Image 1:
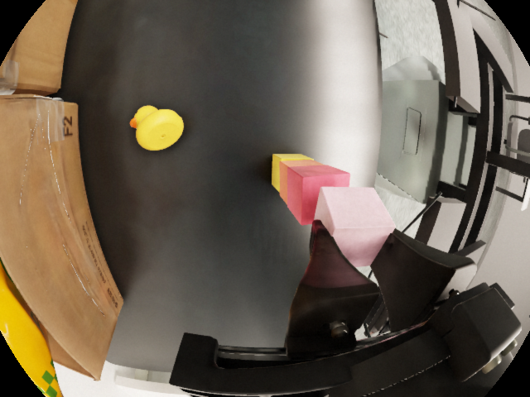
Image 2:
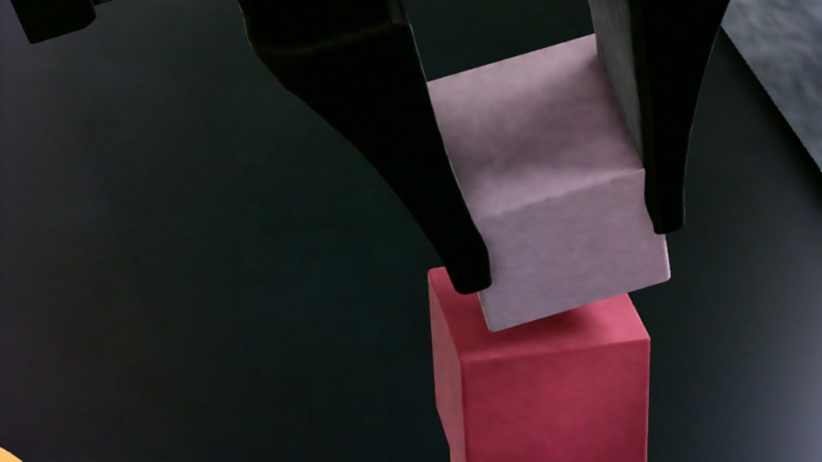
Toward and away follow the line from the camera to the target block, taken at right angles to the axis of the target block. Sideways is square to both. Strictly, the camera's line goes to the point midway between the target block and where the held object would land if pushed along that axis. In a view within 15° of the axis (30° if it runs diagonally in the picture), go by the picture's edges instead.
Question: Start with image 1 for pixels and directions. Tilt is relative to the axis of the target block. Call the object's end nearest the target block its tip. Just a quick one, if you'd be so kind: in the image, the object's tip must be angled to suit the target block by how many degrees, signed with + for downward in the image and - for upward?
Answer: +22°
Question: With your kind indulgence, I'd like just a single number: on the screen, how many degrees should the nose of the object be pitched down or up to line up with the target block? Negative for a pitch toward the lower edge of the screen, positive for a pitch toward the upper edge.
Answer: -22°
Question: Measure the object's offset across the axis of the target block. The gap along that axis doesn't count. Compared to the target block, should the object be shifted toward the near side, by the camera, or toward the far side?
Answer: Toward the near side, 4.1 mm.
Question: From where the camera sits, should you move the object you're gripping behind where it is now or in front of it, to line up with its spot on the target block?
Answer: In front
